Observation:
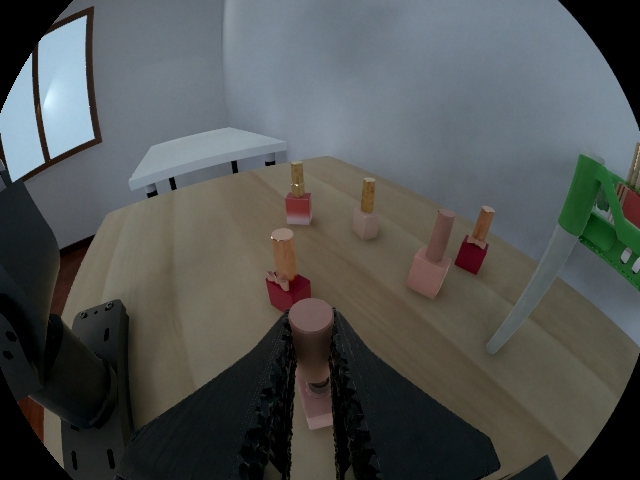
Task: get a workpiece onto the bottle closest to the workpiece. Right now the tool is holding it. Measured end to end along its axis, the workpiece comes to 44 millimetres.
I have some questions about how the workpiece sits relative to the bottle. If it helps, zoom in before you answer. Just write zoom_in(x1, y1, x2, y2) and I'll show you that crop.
zoom_in(270, 310, 370, 410)
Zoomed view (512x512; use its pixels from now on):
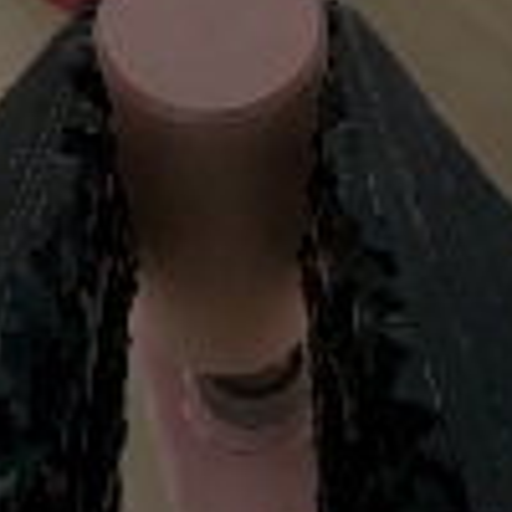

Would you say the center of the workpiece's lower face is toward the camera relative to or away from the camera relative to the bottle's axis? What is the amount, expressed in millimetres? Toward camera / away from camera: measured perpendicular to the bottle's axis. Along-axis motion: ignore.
away, 4.2 mm

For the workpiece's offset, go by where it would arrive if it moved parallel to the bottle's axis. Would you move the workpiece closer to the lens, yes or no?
Yes

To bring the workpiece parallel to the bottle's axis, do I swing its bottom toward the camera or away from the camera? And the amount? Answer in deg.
toward, 1 degree

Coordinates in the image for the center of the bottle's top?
[252, 354]

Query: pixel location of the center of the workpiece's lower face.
[224, 292]

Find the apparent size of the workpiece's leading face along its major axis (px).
185 px

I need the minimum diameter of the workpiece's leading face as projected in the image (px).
160 px

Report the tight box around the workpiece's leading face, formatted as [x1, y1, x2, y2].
[132, 214, 317, 375]

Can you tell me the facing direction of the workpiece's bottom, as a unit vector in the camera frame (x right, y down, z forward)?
[0.00, 0.82, 0.58]

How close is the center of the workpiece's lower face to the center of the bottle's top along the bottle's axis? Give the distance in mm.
6.0 mm

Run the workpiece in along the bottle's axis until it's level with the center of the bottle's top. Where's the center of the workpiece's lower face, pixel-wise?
[226, 317]
